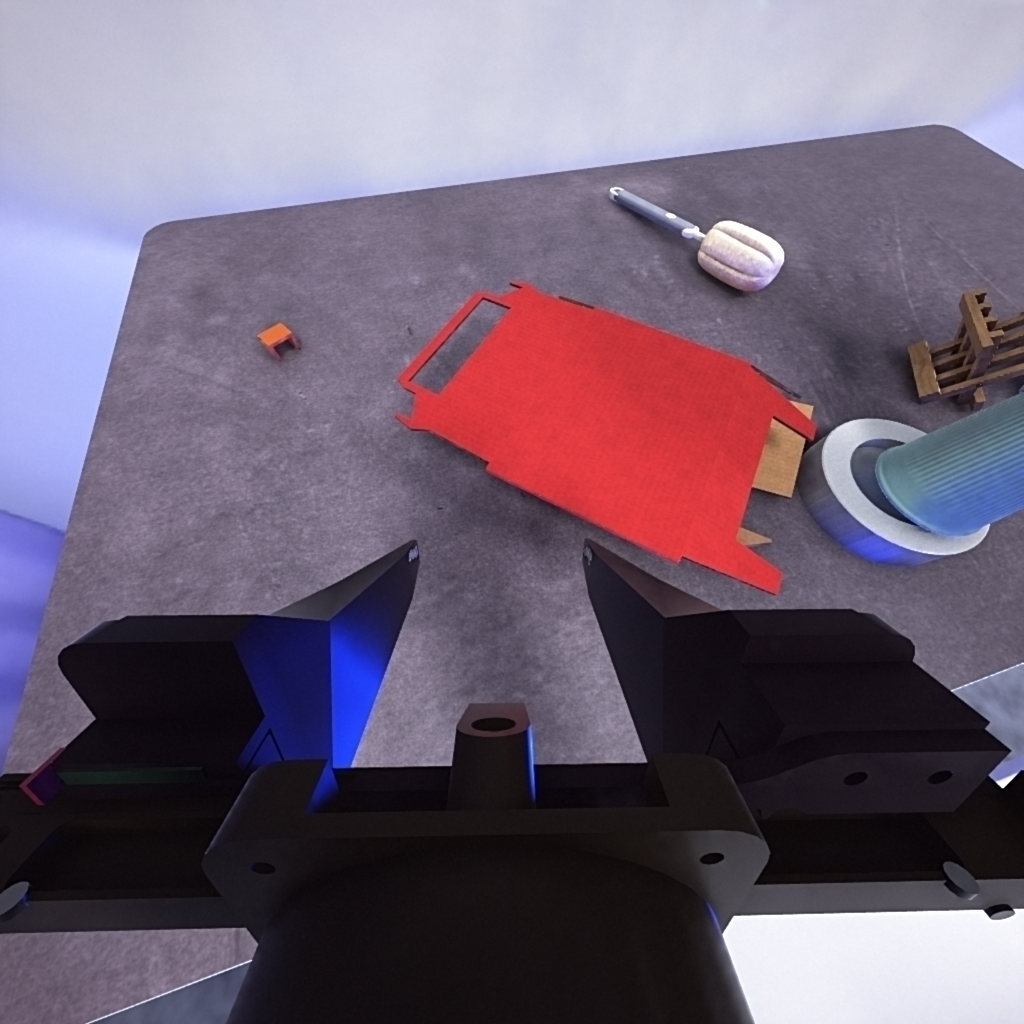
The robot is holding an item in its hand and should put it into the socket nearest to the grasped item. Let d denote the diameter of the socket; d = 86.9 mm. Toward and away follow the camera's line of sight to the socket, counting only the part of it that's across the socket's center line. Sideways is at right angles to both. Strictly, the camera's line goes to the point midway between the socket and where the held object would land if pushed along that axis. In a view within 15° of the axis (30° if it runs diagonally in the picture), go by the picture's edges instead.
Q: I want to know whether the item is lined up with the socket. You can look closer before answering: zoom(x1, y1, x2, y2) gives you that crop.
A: zoom(714, 340, 1024, 650)
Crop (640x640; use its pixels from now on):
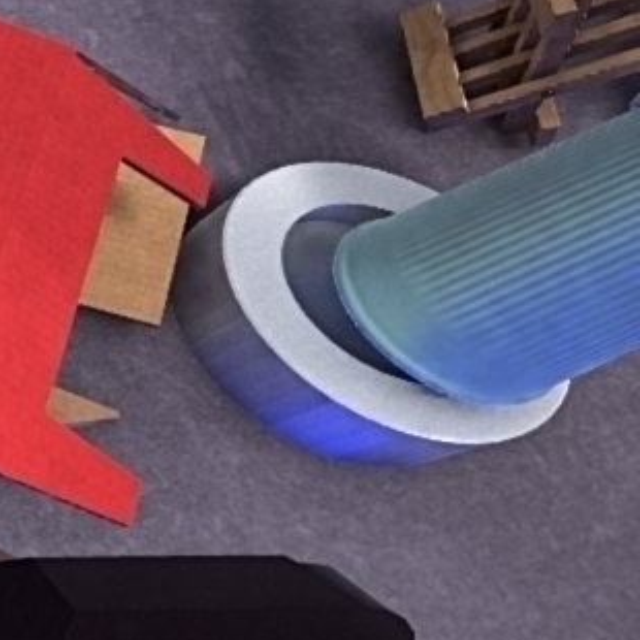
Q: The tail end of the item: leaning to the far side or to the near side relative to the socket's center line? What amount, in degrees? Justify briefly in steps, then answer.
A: Leading end at (440, 309)
50 mm back along its center line: (601, 237)
If it were straight, that would be at (594, 239)
The difference has a component of 7.0 px to the far side
At about 2.19 px/mm, that's 7.0 / 2.19 = 3.2 mm
Its tail end leans asin(3.2 / 50) = 4° that way, so its leading end points to the near side
So: 4 degrees to the far side
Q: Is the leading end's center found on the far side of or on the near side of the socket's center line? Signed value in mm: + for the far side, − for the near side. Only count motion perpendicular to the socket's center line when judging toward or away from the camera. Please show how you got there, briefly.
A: Leading end at (440, 309), socket at (392, 289)
Gap along the axis ≈ 5.2 mm
Pushed straight in, it lands at (426, 315)
Its miss has a component of 6.0 px to the far side
Scale that way ≈ 1.93 px/mm
Offset = 6.0 / 1.93 = 3.1 mm
So: 3.1
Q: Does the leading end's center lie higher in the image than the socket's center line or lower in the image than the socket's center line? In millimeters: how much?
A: 14.5 mm lower
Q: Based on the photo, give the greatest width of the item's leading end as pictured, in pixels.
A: 253
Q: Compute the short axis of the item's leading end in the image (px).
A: 138
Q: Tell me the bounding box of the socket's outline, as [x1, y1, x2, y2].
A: [281, 203, 508, 386]
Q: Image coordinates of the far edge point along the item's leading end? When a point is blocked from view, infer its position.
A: (505, 277)
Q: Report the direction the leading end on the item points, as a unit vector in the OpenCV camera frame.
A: [-0.07, 0.44, 0.90]
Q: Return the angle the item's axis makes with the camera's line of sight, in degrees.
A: 59
